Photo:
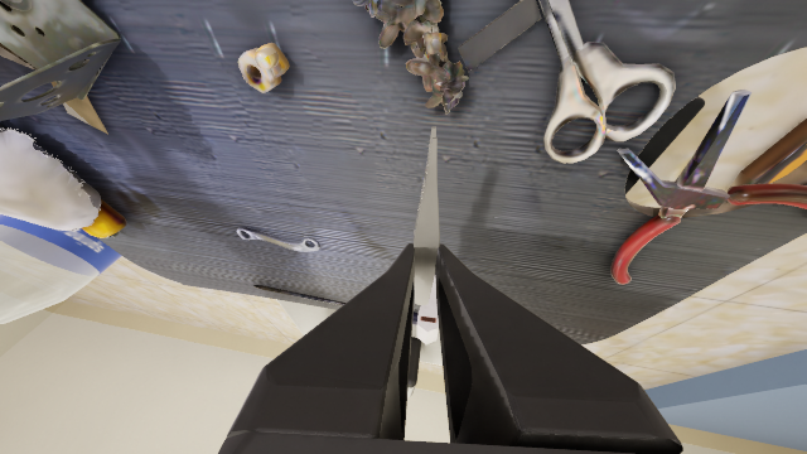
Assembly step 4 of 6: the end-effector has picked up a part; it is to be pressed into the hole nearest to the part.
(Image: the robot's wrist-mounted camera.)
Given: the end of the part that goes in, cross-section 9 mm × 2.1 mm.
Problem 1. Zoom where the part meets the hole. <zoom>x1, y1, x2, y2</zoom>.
<zoom>360, 230, 490, 360</zoom>
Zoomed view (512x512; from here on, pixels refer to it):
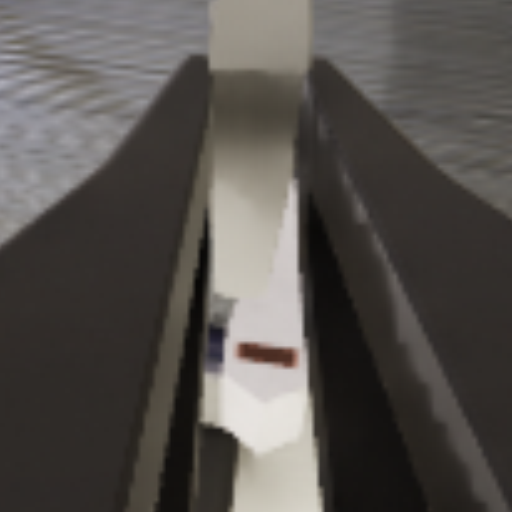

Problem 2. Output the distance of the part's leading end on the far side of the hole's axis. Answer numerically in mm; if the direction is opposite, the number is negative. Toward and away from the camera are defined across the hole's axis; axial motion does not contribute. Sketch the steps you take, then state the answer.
Leading end at (241, 292), hole at (267, 354)
Gap along the axis ≈ 29.9 mm
Pushed straight in, it lands at (238, 367)
Its miss has a component of 16.1 px toward the camera
Scale that way ≈ 5.45 px/mm
Offset = 16.1 / 5.45 = 3.0 mm
So: -3.0

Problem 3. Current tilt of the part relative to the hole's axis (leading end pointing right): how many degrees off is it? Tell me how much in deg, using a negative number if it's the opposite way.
-1

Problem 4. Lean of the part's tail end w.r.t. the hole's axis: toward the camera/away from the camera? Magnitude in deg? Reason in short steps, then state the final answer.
Leading end at (241, 292)
50 mm back along its center line: (251, 133)
If it were straight, that would be at (248, 101)
The difference has a component of 30.6 px toward the camera
At about 6.88 px/mm, that's 30.6 / 6.88 = 4.4 mm
Its tail end leans asin(4.4 / 50) = 5° that way, so its leading end points away from the camera
So: 5° toward

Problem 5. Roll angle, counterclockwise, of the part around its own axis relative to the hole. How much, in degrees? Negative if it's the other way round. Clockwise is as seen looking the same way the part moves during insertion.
7

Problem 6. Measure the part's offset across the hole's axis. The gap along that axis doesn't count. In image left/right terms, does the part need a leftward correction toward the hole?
No

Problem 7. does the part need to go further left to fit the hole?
no
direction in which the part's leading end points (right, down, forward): [0.03, 0.62, 0.78]
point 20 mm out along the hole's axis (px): (271, 305)
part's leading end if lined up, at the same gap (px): (274, 277)
